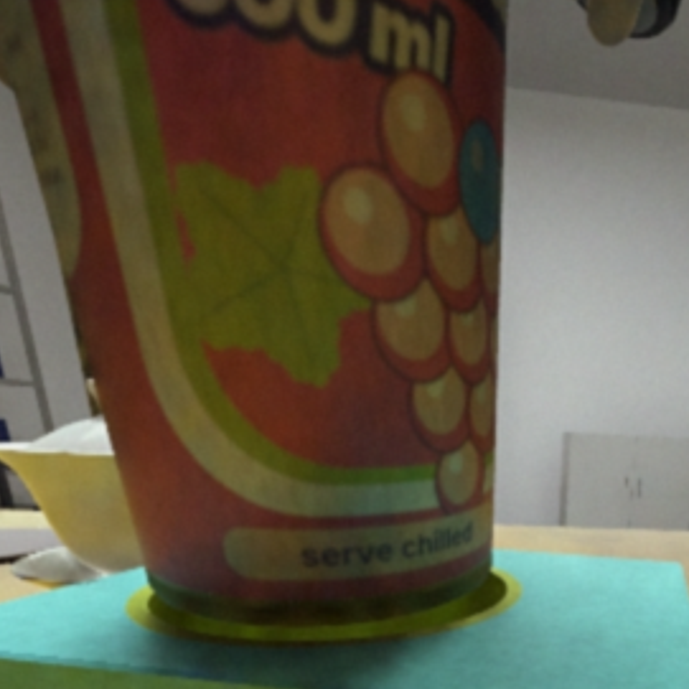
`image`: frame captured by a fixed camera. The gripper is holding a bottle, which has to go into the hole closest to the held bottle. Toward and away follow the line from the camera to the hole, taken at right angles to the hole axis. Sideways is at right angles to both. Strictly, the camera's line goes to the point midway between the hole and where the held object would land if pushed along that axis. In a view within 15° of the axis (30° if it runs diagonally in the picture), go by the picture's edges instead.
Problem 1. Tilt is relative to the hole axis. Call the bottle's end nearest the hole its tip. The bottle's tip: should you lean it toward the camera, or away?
toward
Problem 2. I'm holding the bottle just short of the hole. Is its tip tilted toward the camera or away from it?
Away from the camera.
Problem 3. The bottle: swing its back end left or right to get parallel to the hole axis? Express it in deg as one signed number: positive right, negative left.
+1
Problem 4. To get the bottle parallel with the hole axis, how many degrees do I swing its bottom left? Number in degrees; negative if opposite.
+1
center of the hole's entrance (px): [345, 585]
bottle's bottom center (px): [336, 561]
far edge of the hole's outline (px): [341, 553]
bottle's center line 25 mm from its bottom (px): [323, 437]
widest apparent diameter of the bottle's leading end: 343 px
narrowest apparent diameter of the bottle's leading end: 109 px
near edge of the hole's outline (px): [350, 638]
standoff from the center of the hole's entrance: 5 mm
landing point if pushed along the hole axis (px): [338, 585]
